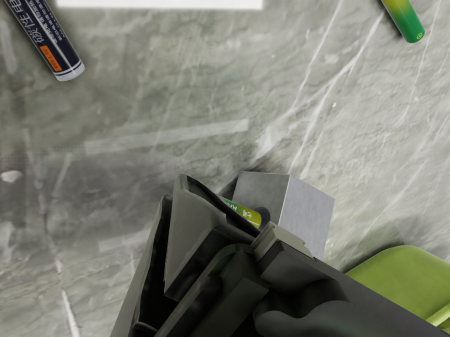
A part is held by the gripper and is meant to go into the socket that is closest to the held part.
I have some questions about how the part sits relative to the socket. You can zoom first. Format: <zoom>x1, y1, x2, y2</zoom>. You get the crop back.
<zoom>190, 180, 290, 280</zoom>
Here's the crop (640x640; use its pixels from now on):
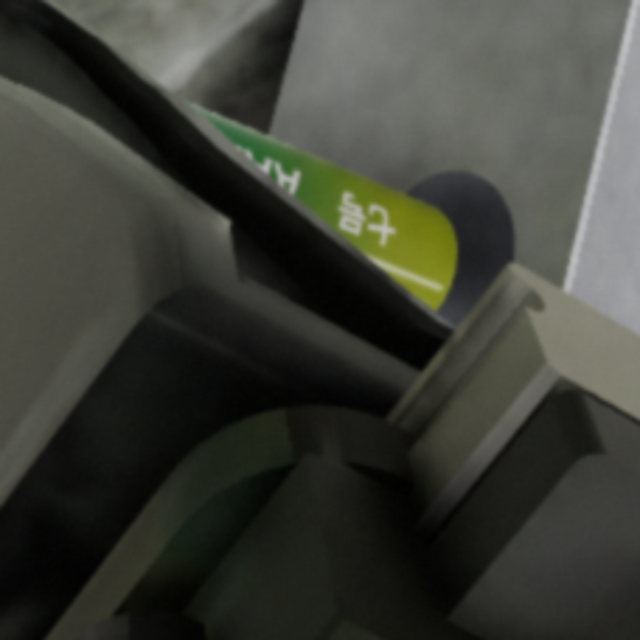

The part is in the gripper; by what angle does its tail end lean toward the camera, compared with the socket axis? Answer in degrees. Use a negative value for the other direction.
-9

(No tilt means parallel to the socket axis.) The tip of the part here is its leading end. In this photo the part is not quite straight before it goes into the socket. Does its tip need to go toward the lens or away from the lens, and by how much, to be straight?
Away from the lens, 9°

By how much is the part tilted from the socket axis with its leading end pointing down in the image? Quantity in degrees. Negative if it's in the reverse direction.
2

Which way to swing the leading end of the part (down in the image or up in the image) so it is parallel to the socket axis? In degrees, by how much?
up, 2°

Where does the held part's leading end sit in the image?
(414, 270)

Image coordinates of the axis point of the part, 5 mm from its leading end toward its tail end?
(366, 251)

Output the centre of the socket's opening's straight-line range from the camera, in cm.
18.1 cm

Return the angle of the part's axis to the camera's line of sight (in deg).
50°

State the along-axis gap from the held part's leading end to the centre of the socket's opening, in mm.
2.7 mm

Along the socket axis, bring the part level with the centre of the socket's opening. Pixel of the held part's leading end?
(435, 277)

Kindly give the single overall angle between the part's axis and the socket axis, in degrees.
9°
